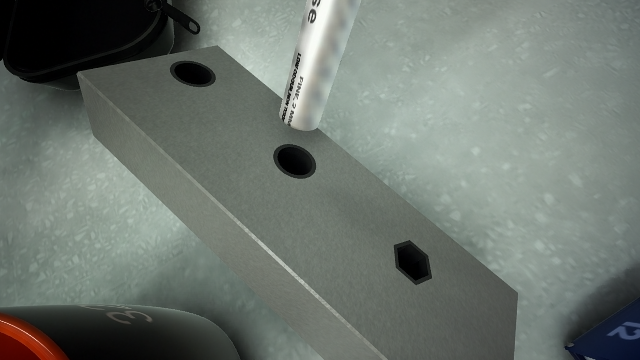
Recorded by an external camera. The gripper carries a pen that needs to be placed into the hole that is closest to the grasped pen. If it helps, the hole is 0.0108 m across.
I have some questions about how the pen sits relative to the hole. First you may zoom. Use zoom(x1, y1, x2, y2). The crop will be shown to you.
zoom(170, 10, 410, 250)
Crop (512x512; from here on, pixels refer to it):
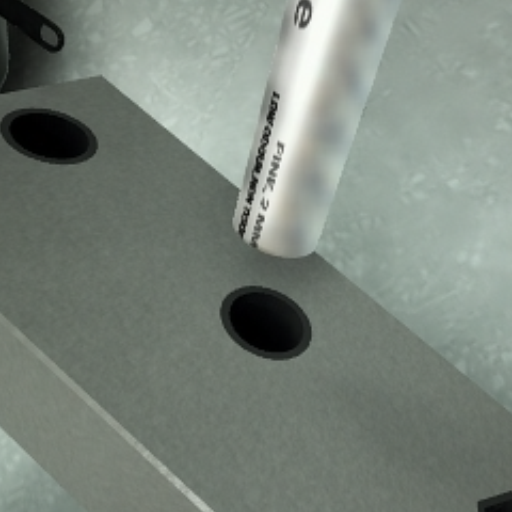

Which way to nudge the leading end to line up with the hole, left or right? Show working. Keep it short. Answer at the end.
Leading end at (273, 238), hole at (267, 321)
Gap along the axis ≈ 14.8 mm
Pushed straight in, it lands at (238, 319)
Its miss has a component of 27.3 px left
Scale that way ≈ 7.38 px/mm
Offset = 27.3 / 7.38 = 3.7 mm
Answer: right

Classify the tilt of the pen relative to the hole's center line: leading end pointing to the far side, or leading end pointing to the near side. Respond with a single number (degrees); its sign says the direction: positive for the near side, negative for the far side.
11

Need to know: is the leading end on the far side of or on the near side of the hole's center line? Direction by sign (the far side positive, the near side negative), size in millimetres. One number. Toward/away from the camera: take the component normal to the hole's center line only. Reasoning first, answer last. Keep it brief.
Leading end at (273, 238), hole at (267, 321)
Gap along the axis ≈ 14.8 mm
Pushed straight in, it lands at (238, 319)
Its miss has a component of 10.6 px to the near side
Scale that way ≈ 5.15 px/mm
Offset = 10.6 / 5.15 = 2.1 mm
Answer: -2.1

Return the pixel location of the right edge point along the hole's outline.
(302, 338)

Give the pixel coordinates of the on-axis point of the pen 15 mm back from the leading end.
(311, 110)

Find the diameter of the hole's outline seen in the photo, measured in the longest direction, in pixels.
79

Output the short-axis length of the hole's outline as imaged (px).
54

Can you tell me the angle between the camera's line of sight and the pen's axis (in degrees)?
65

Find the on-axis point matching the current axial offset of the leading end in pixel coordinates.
(306, 242)
